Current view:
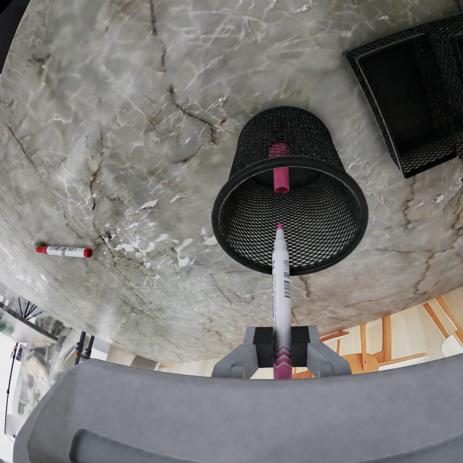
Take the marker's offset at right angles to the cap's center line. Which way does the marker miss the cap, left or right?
left
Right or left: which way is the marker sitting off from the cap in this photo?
left
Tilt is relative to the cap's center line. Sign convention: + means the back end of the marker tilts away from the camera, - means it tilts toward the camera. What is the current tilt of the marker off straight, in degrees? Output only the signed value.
-17
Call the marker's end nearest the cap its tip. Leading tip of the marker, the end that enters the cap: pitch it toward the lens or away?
Toward the lens
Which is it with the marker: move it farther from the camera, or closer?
Move it closer to the camera, 5.1 mm.
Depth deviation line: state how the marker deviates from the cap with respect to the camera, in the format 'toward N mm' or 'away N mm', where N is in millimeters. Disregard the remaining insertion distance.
away 5.1 mm
